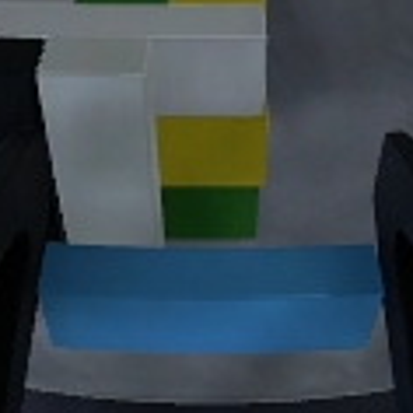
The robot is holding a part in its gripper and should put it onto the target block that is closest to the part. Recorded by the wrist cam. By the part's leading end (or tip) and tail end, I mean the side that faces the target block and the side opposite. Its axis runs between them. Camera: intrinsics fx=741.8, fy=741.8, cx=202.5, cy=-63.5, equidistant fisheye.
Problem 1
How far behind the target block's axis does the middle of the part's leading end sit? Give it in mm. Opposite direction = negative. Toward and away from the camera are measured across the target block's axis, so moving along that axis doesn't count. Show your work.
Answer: Leading end at [210, 277], target block at [212, 155]
Gap along the axis ≈ 20.5 mm
Pushed straight on, it lands at [211, 187]
Its miss has a component of 32.0 px away from the viewer
Scale that way ≈ 3.93 px/mm
Offset = 32.0 / 3.93 = 8.1 mm
Final answer: 8.1
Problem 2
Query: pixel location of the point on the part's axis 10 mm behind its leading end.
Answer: [210, 327]
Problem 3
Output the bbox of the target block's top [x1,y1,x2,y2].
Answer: [153, 118, 270, 188]
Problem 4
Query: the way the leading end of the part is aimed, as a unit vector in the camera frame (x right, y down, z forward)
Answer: [0.00, -0.45, 0.89]
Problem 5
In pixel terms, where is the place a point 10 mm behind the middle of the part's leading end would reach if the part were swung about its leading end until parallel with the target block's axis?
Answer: [209, 327]
